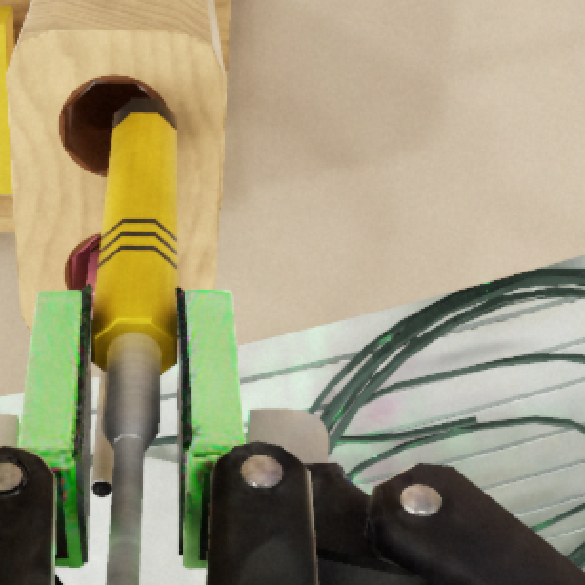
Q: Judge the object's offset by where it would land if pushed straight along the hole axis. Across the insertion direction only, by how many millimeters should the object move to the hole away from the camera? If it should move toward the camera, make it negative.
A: +2.4 mm
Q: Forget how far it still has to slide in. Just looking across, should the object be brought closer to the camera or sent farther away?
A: farther away
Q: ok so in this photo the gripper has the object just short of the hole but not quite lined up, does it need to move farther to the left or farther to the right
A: farther to the left
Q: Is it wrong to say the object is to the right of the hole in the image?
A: No
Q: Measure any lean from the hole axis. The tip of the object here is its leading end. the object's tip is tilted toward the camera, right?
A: yes
